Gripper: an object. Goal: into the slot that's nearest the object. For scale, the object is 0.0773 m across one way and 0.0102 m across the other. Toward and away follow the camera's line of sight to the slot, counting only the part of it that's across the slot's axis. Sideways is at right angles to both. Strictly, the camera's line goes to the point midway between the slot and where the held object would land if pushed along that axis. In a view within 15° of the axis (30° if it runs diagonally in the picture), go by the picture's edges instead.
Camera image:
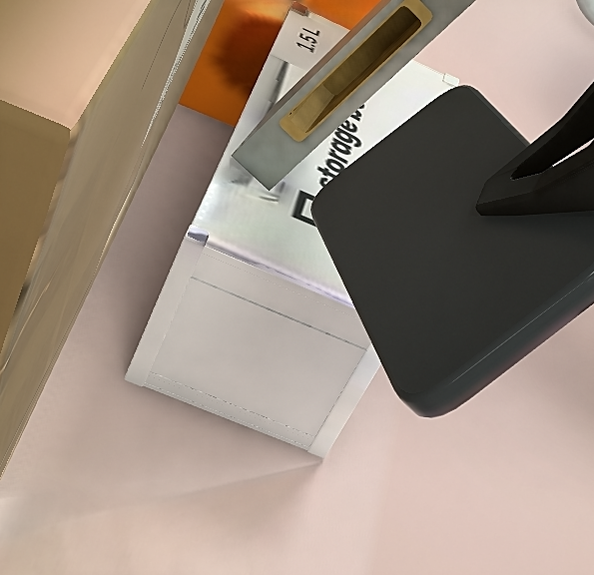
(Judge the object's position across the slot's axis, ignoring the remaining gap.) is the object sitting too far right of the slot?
yes
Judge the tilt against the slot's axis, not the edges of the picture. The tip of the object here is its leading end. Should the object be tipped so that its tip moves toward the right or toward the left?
Its tip should move toward the right.
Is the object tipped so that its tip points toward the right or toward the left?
Its tip points toward the left.
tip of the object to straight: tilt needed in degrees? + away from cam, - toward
-26°
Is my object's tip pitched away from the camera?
Yes.
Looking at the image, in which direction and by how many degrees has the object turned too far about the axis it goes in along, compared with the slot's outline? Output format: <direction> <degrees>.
clockwise 12
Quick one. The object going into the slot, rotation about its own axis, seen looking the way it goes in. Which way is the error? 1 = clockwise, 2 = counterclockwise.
1
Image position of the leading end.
x=390, y=146
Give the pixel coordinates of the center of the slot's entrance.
x=352, y=72
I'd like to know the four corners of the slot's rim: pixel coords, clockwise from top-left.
x=286, y=116, x=403, y=3, x=424, y=24, x=305, y=134
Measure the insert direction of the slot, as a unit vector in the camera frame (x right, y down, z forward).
[0.24, -0.55, 0.80]
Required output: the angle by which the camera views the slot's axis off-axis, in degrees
33
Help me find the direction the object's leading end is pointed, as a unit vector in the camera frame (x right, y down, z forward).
[-0.30, -0.41, 0.86]
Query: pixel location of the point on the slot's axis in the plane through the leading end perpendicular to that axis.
x=315, y=120
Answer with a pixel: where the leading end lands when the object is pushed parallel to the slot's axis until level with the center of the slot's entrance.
x=423, y=96
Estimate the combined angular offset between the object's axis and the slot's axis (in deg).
33
